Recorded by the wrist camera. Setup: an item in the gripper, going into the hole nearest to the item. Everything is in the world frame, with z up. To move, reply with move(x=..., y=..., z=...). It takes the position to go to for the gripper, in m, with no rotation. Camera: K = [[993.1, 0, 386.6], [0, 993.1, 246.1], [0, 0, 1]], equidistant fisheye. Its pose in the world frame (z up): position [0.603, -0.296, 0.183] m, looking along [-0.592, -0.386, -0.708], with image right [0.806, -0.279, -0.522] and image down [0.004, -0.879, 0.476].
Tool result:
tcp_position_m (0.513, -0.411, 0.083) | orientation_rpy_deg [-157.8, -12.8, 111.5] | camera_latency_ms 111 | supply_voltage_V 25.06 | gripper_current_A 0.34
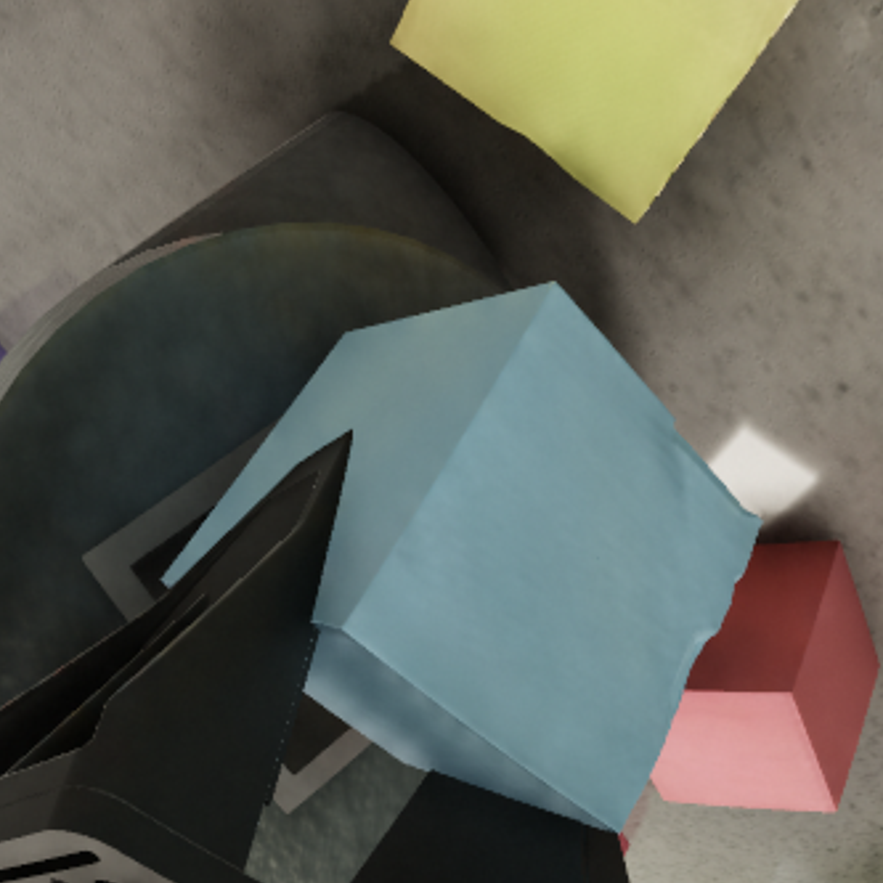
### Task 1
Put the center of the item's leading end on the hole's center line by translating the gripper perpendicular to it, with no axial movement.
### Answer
move(x=0.514, y=-0.426, z=0.090)
